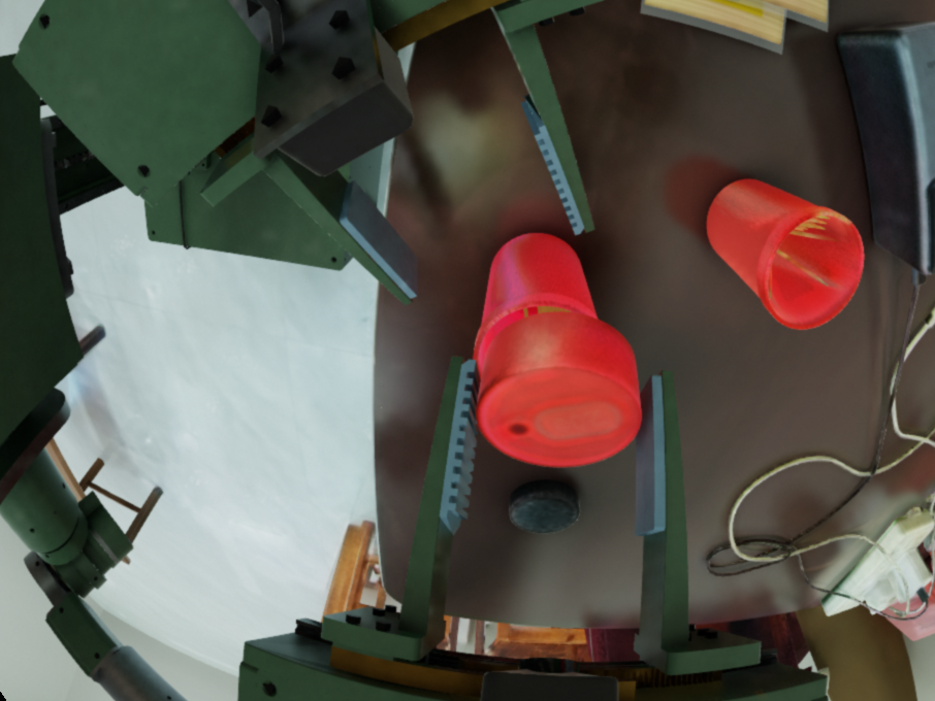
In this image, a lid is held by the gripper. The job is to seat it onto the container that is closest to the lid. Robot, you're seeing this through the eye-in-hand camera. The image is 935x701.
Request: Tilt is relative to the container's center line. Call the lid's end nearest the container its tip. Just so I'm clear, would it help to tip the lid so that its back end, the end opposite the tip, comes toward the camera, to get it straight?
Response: Yes

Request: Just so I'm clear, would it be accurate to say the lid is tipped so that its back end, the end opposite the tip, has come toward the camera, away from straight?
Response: No

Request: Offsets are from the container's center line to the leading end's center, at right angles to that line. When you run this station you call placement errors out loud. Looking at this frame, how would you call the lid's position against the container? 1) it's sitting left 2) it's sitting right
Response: 2

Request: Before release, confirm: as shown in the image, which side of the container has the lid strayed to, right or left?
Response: Right

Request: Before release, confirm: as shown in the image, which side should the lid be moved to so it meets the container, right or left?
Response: Left

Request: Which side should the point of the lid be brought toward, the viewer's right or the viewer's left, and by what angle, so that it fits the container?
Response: The viewer's left, 6°
